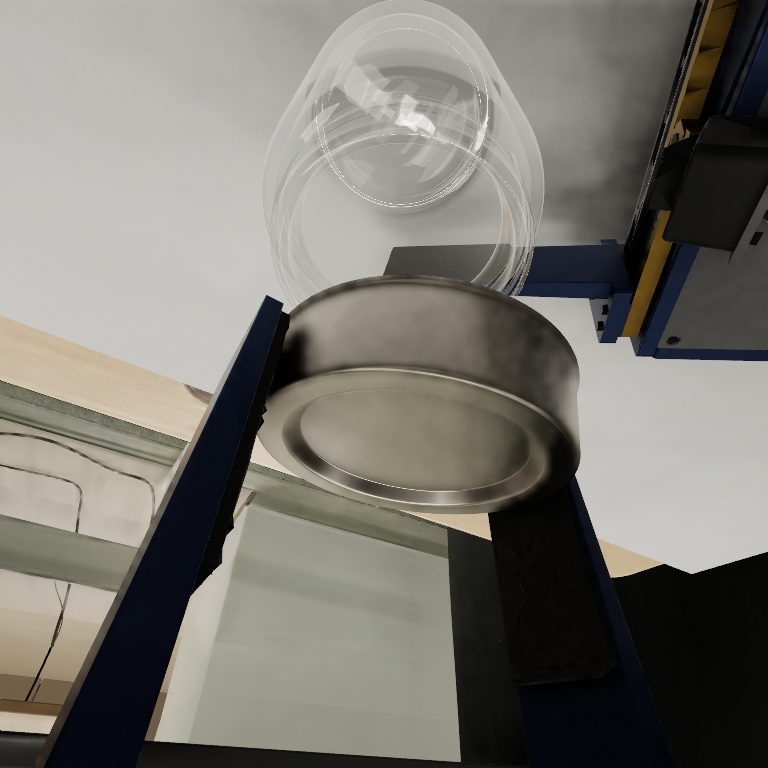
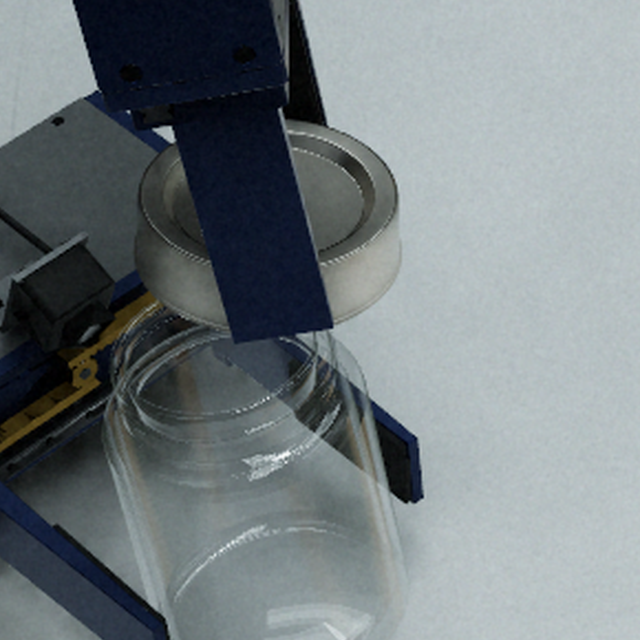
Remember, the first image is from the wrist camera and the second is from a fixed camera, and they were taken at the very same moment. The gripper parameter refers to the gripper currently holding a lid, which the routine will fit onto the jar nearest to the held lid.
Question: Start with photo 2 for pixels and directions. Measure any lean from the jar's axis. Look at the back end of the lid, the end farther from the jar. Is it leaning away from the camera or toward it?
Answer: Toward it
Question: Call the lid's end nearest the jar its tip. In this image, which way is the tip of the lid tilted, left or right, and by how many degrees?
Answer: Left, 10.7 degrees
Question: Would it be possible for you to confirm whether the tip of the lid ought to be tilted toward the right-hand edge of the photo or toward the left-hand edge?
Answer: It ought to be tilted toward the right-hand edge.
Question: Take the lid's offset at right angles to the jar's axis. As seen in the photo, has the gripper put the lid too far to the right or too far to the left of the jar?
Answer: It has put it too far to the right.
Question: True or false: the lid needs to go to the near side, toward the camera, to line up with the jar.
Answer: True
